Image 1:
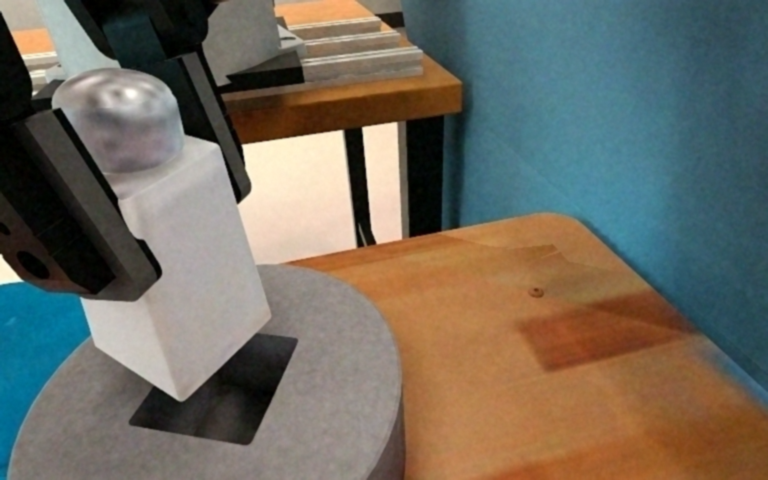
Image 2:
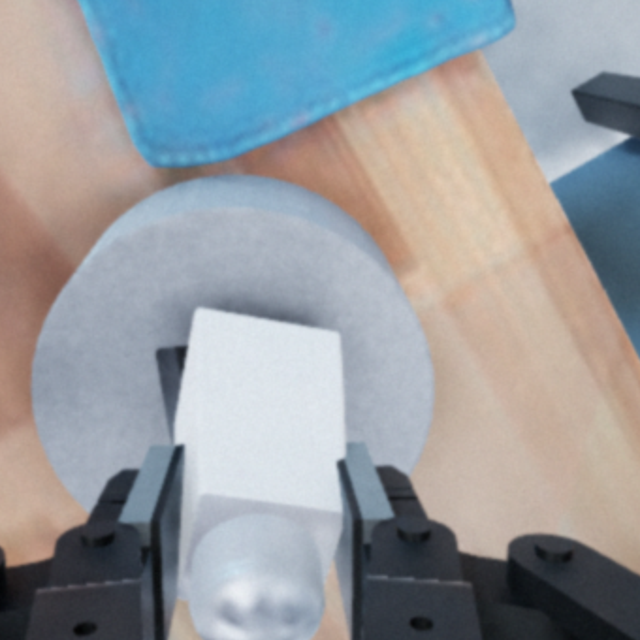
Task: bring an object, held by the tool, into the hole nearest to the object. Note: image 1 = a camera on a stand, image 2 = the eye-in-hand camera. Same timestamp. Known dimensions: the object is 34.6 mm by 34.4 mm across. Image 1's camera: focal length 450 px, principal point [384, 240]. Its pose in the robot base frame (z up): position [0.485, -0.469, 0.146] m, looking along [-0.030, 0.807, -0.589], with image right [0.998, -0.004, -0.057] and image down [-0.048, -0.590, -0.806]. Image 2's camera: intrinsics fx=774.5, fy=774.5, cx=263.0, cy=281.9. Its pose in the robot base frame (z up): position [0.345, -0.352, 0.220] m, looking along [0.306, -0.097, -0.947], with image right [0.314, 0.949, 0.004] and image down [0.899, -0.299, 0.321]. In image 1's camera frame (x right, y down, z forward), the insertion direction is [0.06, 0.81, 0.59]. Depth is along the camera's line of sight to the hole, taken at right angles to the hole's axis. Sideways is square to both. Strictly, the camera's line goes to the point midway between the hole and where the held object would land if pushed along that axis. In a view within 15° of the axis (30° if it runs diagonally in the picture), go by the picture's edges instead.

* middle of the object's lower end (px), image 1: [188, 331]
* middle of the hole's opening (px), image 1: [220, 378]
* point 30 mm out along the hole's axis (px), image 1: [187, 302]
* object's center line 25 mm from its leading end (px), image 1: [167, 266]
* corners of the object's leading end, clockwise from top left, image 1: [93, 346], [192, 275], [273, 317], [182, 405]
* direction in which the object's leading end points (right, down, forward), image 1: [-0.05, 0.79, 0.61]
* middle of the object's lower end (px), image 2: [254, 380]
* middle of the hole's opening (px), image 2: [233, 404]
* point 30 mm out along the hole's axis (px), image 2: [228, 468]
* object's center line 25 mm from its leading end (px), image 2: [254, 444]
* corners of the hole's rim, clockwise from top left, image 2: [154, 348], [294, 333], [307, 457], [175, 470]
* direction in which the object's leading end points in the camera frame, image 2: [-0.01, -0.43, 0.90]
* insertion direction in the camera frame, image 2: [0.00, -0.32, 0.95]
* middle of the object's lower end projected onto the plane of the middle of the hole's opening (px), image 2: [255, 362]
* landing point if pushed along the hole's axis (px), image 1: [198, 354]
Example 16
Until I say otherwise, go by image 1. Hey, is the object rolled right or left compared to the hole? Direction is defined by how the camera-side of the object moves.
left
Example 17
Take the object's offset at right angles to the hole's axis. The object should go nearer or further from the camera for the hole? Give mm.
Nearer, 12.8 mm.
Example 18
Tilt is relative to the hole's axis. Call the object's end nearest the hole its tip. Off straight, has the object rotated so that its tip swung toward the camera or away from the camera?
Away from the camera
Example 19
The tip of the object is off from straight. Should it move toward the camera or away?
toward
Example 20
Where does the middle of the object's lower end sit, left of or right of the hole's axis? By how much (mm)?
2.7 mm left
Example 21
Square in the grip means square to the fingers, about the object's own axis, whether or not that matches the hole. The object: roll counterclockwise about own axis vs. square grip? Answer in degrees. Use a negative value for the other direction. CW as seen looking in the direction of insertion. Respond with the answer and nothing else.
-12.0
